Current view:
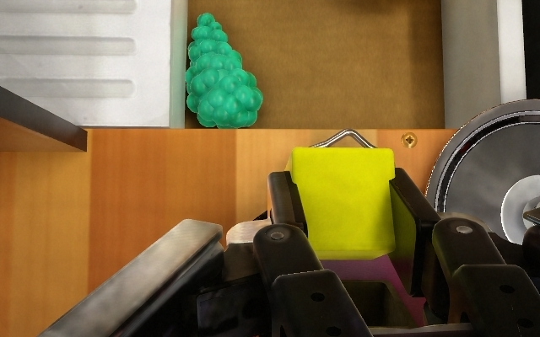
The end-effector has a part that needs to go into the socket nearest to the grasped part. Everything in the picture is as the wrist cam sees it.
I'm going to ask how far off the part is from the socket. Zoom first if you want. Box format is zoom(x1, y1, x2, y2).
zoom(180, 27, 490, 337)
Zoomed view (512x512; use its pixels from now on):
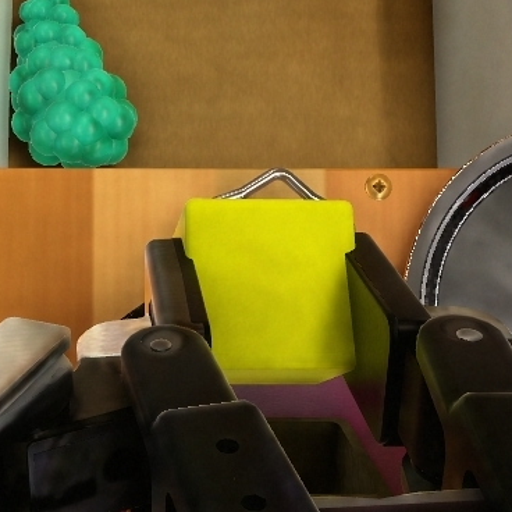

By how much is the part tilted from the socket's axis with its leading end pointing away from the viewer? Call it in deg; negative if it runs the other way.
-25

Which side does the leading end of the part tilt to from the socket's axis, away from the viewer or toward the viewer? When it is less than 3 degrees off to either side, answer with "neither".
Toward

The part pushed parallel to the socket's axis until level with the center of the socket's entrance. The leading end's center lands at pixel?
(256, 468)

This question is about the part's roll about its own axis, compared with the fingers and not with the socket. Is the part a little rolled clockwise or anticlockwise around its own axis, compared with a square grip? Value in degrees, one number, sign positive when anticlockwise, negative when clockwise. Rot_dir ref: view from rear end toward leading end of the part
1

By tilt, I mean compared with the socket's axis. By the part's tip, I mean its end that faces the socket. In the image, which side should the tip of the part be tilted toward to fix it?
Left

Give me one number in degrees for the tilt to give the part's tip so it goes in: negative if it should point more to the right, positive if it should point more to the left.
+5°

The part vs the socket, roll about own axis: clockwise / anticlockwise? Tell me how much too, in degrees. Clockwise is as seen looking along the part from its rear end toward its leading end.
Anticlockwise, 2 degrees

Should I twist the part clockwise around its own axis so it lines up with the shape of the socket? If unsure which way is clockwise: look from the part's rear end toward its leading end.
Yes

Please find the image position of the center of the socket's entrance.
(273, 454)

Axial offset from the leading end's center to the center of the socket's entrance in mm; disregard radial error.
17.4 mm

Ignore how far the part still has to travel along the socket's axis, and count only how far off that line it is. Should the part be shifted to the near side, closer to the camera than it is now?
No

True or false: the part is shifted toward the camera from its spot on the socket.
True

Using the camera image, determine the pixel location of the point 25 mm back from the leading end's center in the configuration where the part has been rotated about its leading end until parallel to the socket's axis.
(267, 240)

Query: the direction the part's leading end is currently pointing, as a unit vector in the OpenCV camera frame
[0.01, 0.97, -0.25]

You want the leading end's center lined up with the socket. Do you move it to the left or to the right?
Right

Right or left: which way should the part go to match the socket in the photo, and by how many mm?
Right, 3.0 mm

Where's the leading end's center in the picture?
(260, 377)

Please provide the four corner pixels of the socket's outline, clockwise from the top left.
(183, 420), (337, 421), (380, 494), (196, 493)

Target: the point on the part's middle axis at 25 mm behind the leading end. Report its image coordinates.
(255, 241)
